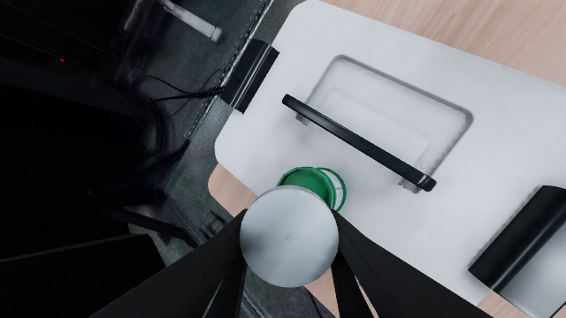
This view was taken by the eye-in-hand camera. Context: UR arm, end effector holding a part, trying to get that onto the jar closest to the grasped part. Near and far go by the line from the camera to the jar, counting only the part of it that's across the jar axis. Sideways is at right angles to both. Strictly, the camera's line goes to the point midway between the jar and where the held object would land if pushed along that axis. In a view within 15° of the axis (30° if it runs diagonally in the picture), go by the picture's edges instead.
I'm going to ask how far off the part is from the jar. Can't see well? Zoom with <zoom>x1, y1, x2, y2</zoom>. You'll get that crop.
<zoom>200, 140, 370, 310</zoom>
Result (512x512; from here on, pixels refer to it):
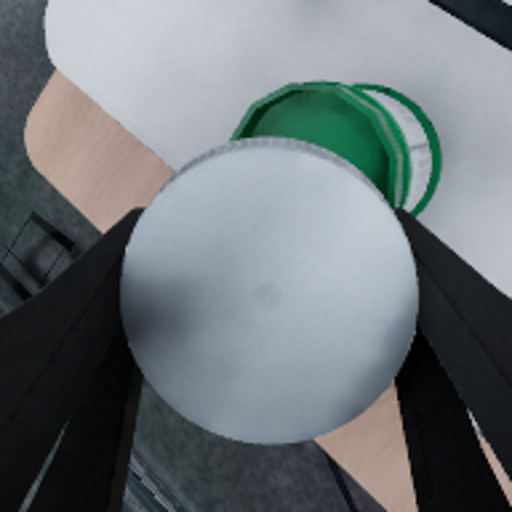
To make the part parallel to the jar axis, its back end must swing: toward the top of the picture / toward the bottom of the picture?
Up
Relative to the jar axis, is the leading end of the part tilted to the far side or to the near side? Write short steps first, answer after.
Leading end at (268, 274)
10 mm back along its center line: (267, 299)
If it were straight, that would be at (241, 290)
The difference has a component of 19.0 px to the near side
At about 6.76 px/mm, that's 19.0 / 6.76 = 2.8 mm
Its back end leans asin(2.8 / 10) = 16° that way, so its leading end points to the far side
So: Far side
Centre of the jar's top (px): (307, 172)
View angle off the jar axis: 19°
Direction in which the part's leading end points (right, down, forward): [0.04, -0.01, 1.00]
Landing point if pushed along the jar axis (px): (325, 240)
